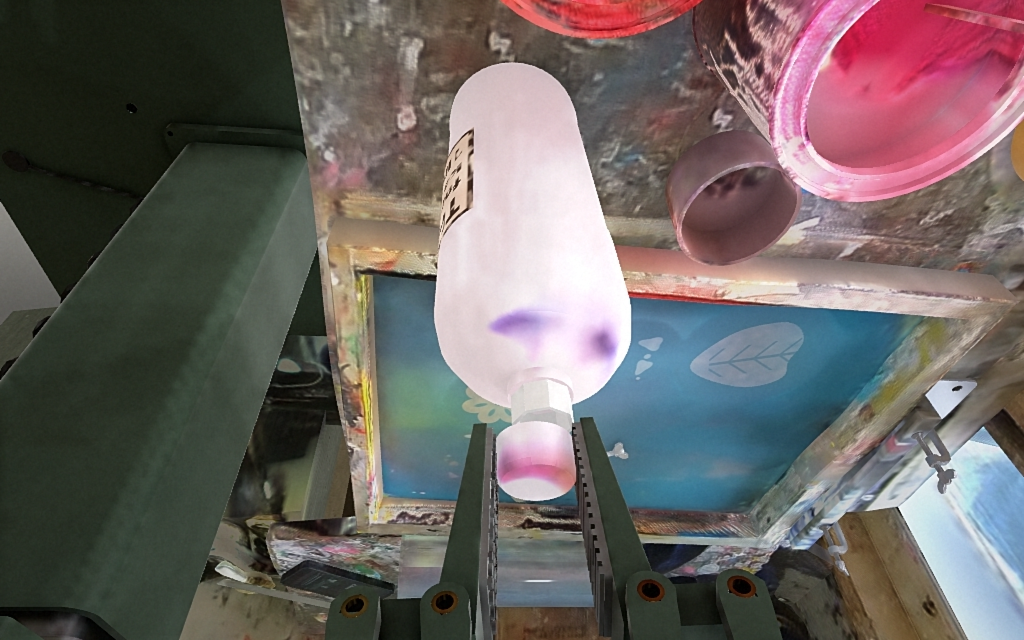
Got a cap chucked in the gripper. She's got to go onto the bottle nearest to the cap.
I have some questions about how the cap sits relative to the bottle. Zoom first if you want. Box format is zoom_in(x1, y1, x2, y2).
zoom_in(450, 350, 600, 500)
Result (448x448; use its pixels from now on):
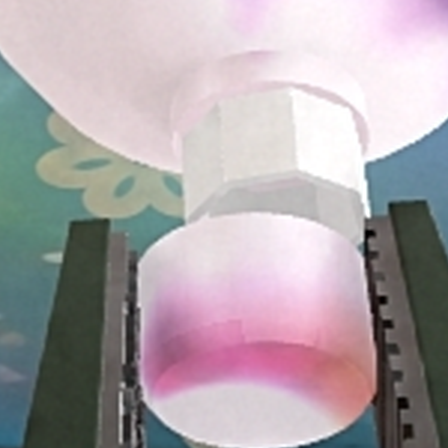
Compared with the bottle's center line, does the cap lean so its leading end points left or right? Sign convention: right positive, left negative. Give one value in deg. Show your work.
Leading end at (251, 278)
10 mm back along its center line: (256, 352)
If it were straight, that would be at (256, 353)
The difference has a component of 0.1 px left
At about 8.7 px/mm, that's 0.1 / 8.7 = 0.0 mm
Its back end leans asin(0.0 / 10) = 0° that way
So: 0
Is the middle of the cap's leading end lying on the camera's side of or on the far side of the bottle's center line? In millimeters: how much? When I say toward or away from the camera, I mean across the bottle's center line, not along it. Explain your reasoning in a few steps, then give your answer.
Leading end at (251, 278), bottle at (278, 226)
Gap along the axis ≈ 3.8 mm
Pushed straight on, it lands at (249, 252)
Its miss has a component of 23.2 px away from the camera
Scale that way ≈ 4.83 px/mm
Offset = 23.2 / 4.83 = 4.8 mm
So: Far side, 4.8 mm
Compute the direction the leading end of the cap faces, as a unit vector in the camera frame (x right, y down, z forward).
[-0.03, -0.69, 0.72]
